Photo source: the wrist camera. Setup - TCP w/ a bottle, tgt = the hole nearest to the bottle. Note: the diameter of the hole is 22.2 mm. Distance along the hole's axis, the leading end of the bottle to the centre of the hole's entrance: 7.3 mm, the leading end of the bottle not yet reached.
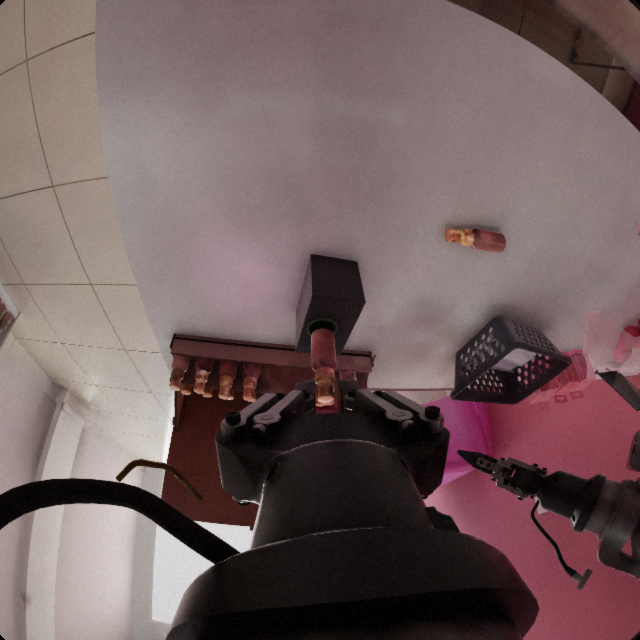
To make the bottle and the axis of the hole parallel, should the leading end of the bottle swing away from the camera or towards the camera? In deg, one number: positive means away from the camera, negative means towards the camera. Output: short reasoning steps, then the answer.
Leading end at (322, 334)
50 mm back along its center line: (325, 389)
If it were straight, that would be at (325, 388)
The difference has a component of 1.5 px away from the camera
At about 0.65 px/mm, that's 1.5 / 0.65 = 2.3 mm
Its tail end leans asin(2.3 / 50) = 3° that way, so its leading end points towards the camera
So: 3

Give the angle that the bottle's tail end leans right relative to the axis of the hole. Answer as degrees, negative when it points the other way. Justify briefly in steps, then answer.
Leading end at (322, 334)
50 mm back along its center line: (325, 389)
If it were straight, that would be at (325, 388)
The difference has a component of 0.1 px right
At about 1.38 px/mm, that's 0.1 / 1.38 = 0.1 mm
Its tail end leans asin(0.1 / 50) = 0° that way
So: 0

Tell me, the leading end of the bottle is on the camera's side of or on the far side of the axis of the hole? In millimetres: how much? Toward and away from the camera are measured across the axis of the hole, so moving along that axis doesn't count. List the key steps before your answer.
Leading end at (322, 334), hole at (322, 329)
Gap along the axis ≈ 7.3 mm
Pushed straight in, it lands at (322, 327)
Its miss has a component of 1.5 px towards the camera
Scale that way ≈ 0.76 px/mm
Offset = 1.5 / 0.76 = 2.0 mm
So: 2.0 mm to the camera's side

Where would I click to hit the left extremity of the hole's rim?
(308, 329)

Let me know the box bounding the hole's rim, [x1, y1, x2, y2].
[309, 320, 335, 337]

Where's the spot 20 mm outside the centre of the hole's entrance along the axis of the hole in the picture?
(323, 348)

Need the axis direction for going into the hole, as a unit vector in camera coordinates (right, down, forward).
[-0.04, -0.75, 0.66]
